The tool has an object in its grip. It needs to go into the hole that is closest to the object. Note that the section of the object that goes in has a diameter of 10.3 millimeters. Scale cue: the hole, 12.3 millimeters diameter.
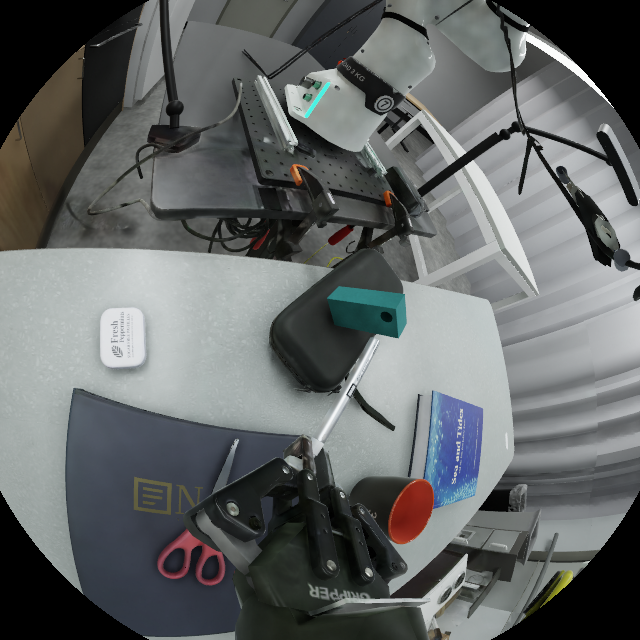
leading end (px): (374, 340)
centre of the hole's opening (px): (386, 317)
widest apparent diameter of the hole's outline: 13 px
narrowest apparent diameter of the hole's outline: 9 px
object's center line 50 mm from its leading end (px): (349, 388)
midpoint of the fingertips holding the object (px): (306, 451)
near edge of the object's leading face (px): (376, 338)
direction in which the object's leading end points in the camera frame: [0.51, -0.71, 0.49]
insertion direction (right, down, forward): [0.56, -0.59, 0.58]
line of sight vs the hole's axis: 44°
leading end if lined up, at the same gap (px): (375, 334)
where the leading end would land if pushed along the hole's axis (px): (386, 323)
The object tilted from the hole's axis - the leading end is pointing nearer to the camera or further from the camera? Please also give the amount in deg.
nearer, 8°
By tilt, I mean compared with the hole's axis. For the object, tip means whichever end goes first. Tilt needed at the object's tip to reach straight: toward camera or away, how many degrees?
Away, 8°
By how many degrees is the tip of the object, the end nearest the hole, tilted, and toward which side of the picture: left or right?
5° to the left
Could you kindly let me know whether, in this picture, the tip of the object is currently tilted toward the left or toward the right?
The tip is tilted toward the left.
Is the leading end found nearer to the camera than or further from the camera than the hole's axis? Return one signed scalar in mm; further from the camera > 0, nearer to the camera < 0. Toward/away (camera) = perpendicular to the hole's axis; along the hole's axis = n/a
7.4
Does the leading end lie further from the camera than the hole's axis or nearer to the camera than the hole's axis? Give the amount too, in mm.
further, 7.4 mm
